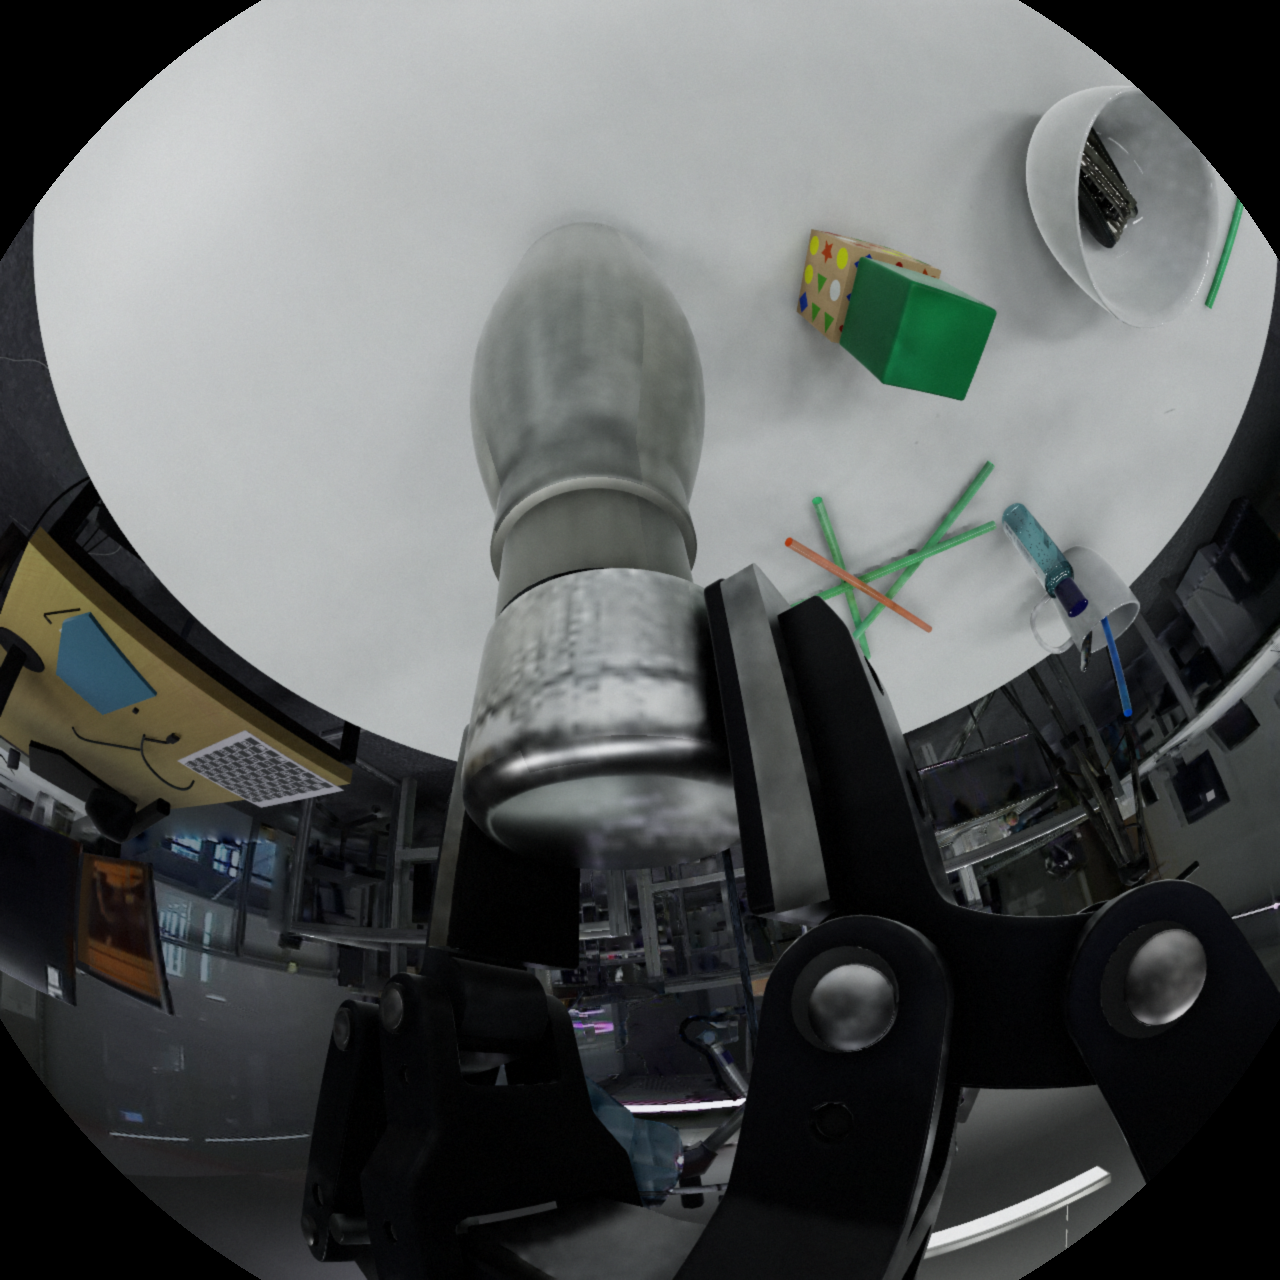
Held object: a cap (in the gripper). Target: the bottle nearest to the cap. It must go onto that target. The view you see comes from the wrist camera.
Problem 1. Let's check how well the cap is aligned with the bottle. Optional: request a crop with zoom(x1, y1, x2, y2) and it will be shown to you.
zoom(380, 510, 770, 900)
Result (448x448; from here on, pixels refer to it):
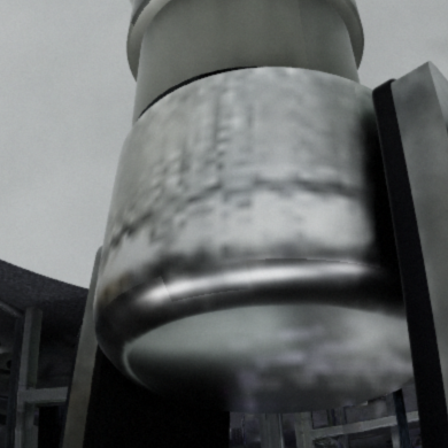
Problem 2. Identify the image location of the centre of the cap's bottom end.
(272, 176)
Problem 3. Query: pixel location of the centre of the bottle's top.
(251, 154)
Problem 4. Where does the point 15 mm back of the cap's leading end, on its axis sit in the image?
(275, 278)
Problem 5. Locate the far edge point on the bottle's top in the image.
(257, 217)
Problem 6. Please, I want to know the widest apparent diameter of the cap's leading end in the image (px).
302
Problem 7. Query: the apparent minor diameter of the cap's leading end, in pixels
199
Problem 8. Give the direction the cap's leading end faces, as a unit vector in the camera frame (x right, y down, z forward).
[-0.04, -0.74, 0.67]
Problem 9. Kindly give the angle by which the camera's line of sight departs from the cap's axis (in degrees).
50
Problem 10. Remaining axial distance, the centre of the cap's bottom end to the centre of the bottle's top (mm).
4 mm
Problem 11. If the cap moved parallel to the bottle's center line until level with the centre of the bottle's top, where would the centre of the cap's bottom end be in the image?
(270, 154)
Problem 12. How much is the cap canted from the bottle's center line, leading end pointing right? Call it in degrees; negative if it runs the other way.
3
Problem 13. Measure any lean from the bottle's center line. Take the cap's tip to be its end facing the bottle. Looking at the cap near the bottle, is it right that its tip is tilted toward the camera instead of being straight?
No
